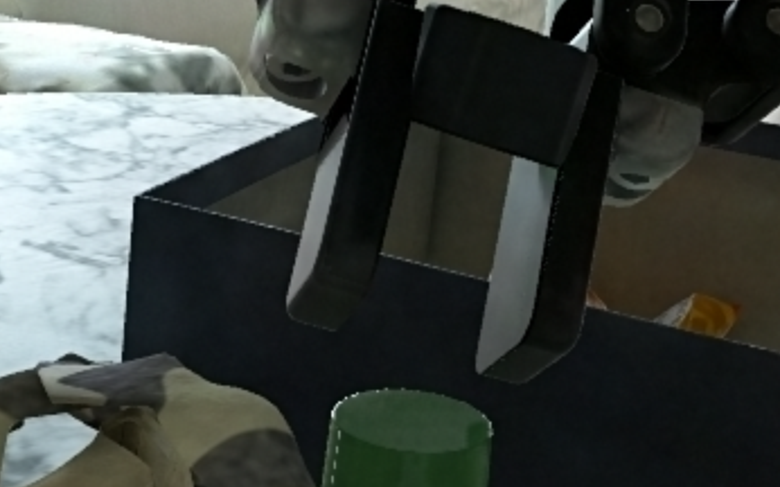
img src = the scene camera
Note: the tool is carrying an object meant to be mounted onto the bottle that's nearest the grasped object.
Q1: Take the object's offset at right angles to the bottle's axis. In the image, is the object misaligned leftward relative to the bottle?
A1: No
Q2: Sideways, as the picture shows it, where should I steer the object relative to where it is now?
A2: Further left
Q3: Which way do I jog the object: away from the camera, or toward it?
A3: toward
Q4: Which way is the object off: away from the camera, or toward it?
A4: away
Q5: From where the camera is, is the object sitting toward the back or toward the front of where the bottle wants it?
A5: back
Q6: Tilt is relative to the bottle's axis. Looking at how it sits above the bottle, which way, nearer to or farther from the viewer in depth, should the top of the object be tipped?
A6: Toward the viewer
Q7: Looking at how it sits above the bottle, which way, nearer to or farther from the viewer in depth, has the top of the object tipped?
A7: Away from the viewer
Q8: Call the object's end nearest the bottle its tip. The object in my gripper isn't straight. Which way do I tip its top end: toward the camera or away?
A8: Toward the camera.
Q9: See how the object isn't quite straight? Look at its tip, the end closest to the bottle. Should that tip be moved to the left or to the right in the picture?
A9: Right
